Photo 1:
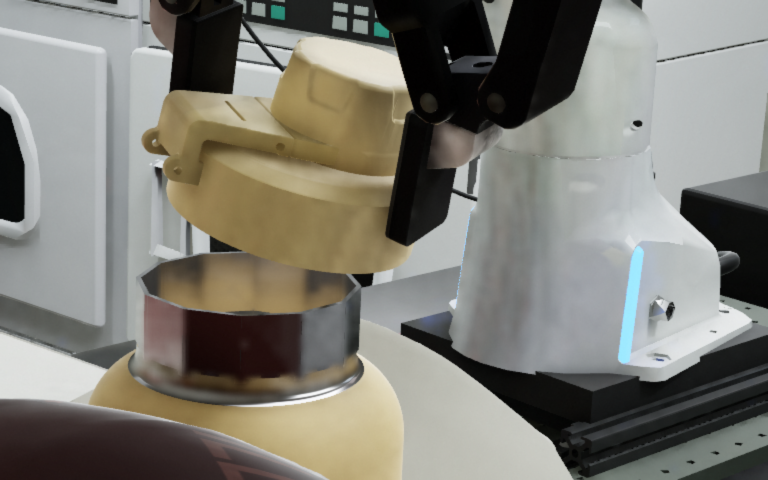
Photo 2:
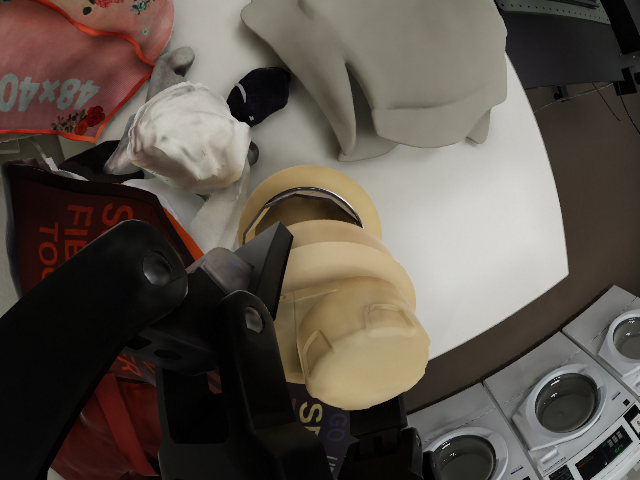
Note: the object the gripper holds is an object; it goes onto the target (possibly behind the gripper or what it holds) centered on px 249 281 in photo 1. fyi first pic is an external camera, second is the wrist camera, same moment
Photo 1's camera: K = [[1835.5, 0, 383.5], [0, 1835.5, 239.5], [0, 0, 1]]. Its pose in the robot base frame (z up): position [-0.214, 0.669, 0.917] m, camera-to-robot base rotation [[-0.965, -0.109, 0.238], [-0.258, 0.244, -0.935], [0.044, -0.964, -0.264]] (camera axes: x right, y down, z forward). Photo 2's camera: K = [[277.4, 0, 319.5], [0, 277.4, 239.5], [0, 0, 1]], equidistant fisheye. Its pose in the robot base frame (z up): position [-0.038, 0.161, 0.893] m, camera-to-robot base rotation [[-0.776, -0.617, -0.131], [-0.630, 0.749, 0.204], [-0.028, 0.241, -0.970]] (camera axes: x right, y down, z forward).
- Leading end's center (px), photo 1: [289, 218]
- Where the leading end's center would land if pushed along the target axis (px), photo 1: [287, 289]
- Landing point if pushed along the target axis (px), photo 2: [320, 278]
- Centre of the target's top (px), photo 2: [303, 259]
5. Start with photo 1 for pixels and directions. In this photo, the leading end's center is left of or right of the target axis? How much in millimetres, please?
Right, 11 mm
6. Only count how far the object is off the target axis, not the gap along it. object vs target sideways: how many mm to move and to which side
11 mm, left
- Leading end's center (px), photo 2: [318, 296]
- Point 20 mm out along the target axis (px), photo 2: [299, 275]
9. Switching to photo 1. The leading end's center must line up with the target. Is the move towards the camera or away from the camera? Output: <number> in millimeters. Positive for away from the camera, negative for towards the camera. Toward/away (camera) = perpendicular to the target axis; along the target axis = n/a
6
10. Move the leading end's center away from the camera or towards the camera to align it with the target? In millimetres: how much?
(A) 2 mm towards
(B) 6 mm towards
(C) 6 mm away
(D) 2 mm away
C
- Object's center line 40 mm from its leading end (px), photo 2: [336, 371]
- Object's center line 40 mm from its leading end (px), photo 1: [327, 83]
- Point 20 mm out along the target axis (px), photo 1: [251, 212]
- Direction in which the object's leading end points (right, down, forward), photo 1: [-0.27, 0.90, 0.35]
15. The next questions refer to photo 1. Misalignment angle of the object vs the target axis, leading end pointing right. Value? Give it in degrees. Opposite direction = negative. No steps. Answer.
-12.9
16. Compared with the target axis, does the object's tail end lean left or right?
Right
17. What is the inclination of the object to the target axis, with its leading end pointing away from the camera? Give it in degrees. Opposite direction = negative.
6.4
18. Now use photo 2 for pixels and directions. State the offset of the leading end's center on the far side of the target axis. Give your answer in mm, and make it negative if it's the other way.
8
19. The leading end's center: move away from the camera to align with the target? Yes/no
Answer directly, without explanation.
No
